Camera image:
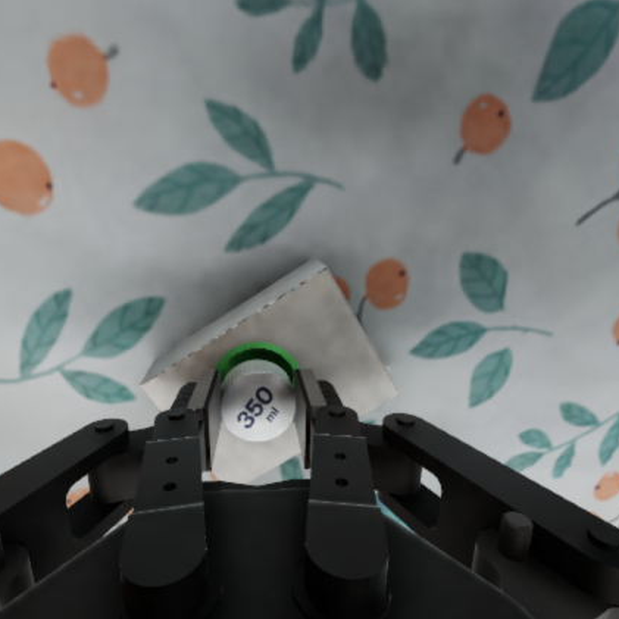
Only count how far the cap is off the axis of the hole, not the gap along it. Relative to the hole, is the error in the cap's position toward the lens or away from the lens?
Away from the lens
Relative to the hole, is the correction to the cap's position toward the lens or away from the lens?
Toward the lens
